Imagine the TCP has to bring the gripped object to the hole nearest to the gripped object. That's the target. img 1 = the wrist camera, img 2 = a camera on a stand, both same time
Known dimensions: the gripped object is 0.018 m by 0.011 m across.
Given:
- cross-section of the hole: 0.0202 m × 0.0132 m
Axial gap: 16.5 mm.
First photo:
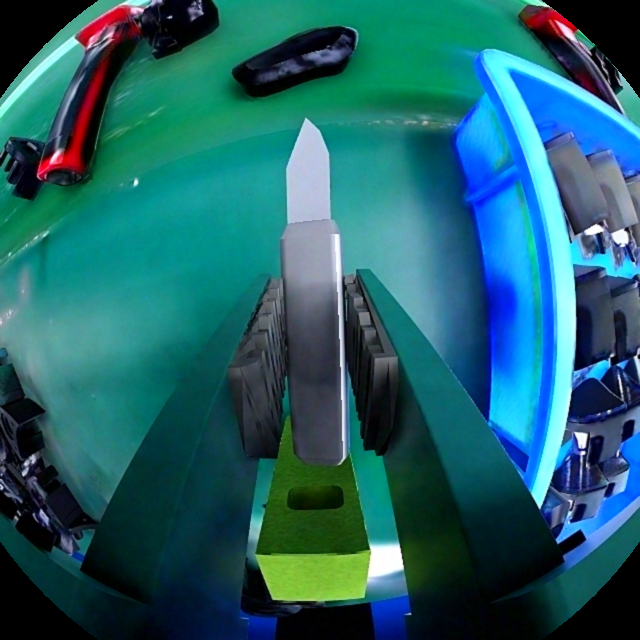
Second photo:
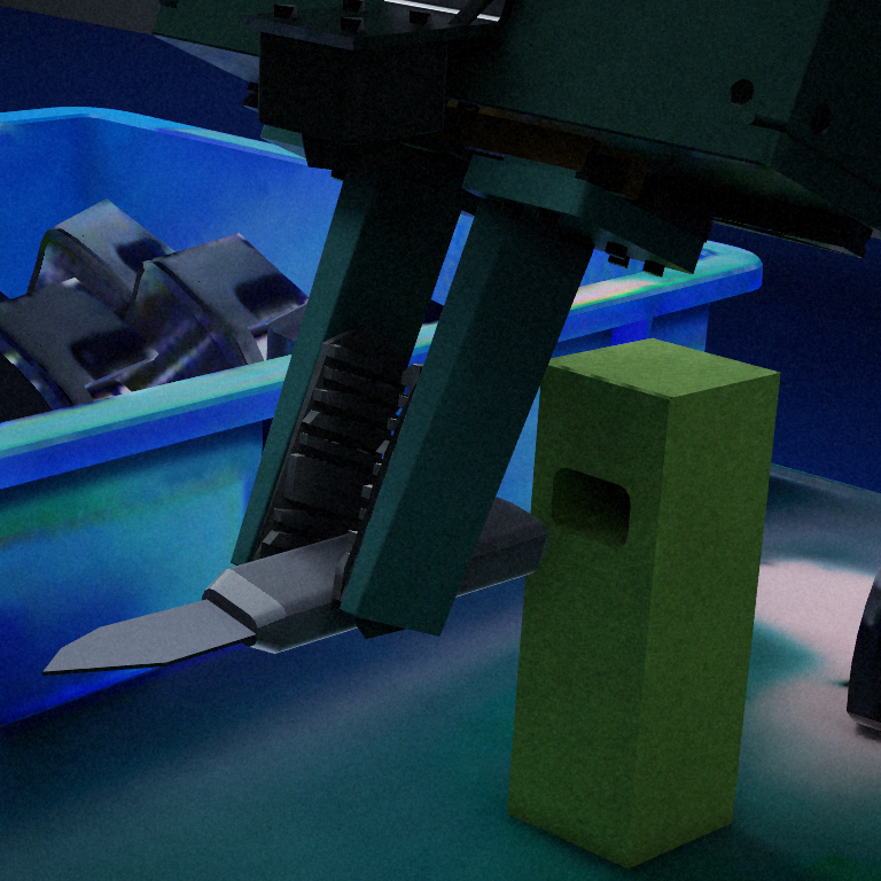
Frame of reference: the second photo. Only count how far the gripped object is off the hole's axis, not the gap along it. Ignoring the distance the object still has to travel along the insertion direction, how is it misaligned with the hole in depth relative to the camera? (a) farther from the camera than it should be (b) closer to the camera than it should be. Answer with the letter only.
a

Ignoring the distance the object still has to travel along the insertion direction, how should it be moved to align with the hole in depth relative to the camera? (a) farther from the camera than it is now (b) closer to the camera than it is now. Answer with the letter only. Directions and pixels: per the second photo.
b

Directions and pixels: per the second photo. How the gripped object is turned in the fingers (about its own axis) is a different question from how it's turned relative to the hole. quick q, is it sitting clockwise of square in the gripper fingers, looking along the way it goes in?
yes

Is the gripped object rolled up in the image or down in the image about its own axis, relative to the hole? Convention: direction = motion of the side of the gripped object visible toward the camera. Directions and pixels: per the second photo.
Down

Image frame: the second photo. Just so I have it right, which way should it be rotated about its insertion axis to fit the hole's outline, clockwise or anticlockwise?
Anticlockwise

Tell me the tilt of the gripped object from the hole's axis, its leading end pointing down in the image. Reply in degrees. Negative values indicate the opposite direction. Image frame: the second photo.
-1.0
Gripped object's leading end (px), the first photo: (322, 458)
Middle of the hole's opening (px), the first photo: (315, 497)
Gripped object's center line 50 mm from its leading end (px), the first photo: (314, 310)
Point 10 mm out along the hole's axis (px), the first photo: (313, 477)
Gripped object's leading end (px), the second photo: (522, 529)
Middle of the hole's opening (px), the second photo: (590, 507)
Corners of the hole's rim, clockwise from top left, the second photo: (554, 463), (632, 488), (626, 552), (549, 526)
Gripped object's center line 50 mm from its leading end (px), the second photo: (337, 584)
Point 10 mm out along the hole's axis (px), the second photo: (557, 516)
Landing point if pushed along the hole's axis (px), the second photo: (577, 514)
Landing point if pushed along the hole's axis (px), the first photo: (324, 493)
